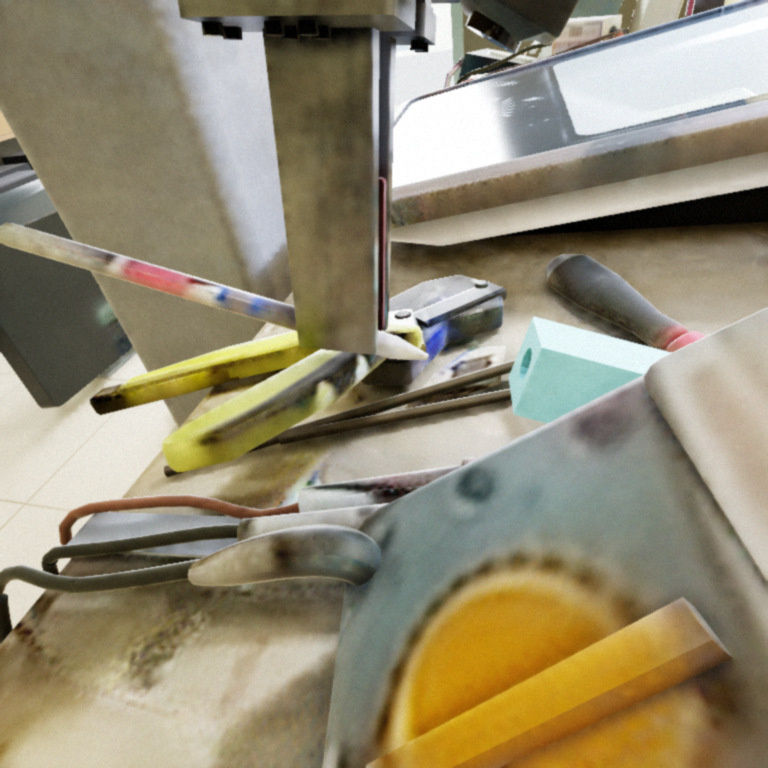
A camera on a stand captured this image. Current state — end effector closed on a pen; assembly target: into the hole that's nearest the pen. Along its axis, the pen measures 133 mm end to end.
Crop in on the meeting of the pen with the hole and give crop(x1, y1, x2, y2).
crop(360, 260, 610, 510)
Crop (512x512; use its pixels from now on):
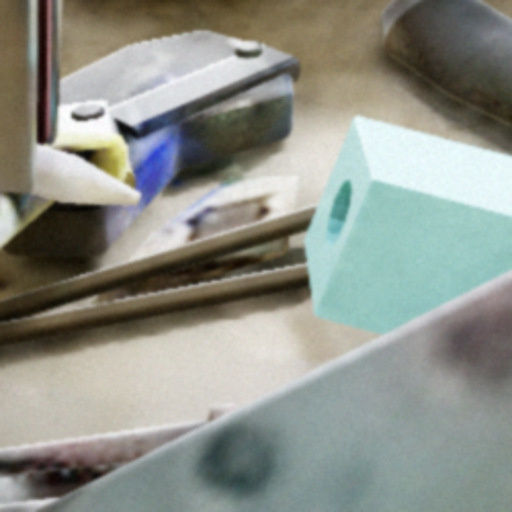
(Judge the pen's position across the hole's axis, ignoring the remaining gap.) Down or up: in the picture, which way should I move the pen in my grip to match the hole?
up
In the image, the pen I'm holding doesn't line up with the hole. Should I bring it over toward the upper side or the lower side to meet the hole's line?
upper
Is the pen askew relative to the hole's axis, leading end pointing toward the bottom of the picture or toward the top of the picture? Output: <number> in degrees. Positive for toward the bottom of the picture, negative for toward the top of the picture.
+1
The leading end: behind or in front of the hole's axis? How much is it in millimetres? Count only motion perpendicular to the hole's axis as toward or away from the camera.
5.4 mm behind
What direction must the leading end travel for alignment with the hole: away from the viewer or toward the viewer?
Toward
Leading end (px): (139,199)
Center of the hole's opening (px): (338,212)
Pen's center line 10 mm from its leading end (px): (73,180)
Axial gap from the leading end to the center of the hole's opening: 26.7 mm
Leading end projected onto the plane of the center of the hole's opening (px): (319,247)
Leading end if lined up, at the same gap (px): (151,162)
